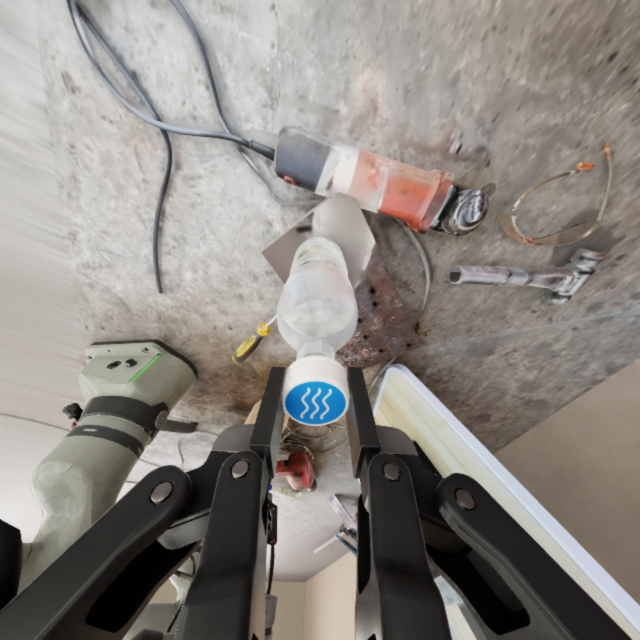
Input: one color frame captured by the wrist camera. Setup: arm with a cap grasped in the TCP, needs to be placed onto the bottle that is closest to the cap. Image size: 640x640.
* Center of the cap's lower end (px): [316, 381]
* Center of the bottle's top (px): [315, 365]
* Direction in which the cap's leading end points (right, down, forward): [0.00, -0.46, 0.89]
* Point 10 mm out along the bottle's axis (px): [315, 377]
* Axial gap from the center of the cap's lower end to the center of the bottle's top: 27.6 mm
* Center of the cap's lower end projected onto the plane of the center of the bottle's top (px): [316, 345]
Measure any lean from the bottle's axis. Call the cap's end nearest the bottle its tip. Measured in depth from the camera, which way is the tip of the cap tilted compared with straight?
Away from the camera
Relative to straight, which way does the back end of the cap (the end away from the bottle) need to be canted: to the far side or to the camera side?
Far side
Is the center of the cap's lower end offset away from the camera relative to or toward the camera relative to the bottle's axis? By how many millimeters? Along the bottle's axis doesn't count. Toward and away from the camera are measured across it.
Toward, 16.9 mm
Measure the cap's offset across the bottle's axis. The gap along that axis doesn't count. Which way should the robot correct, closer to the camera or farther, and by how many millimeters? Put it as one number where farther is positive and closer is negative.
+16.9 mm
